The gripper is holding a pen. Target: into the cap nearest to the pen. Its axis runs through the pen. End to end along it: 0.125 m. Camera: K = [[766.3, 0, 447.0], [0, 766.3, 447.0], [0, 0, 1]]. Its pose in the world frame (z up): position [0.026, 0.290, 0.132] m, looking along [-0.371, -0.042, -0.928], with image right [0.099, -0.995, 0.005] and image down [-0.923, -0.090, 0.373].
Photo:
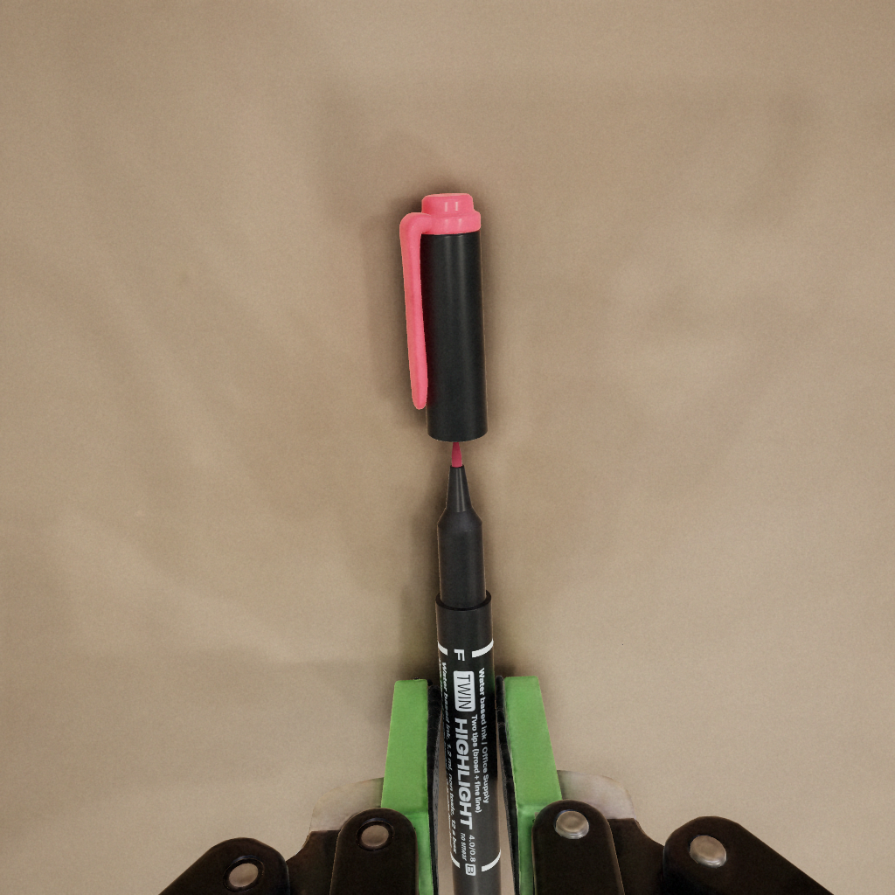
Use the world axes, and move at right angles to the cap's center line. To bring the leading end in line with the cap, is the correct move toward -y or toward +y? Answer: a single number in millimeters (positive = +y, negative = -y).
-0.4
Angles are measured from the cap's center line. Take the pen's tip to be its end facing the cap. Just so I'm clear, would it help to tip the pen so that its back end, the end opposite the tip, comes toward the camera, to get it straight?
No
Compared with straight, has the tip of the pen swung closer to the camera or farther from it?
farther
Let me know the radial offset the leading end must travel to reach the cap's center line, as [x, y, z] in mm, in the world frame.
[0.1, -0.4, 2.6]
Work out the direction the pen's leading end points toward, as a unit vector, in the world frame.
[0.98, 0.15, -0.10]
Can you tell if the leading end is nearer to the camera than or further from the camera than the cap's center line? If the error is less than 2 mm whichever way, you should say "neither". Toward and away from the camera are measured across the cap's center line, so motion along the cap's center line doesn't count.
further
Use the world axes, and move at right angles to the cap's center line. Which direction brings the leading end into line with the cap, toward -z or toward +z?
+z
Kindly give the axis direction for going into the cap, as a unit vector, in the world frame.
[0.99, 0.15, 0.00]
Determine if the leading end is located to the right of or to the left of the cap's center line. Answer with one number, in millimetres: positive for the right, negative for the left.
-0.4
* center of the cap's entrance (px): (457, 431)
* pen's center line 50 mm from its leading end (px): (467, 681)
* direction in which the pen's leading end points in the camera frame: [-0.05, -0.96, -0.28]
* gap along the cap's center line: 2.4 mm
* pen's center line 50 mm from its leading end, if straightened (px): (466, 666)
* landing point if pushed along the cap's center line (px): (455, 426)
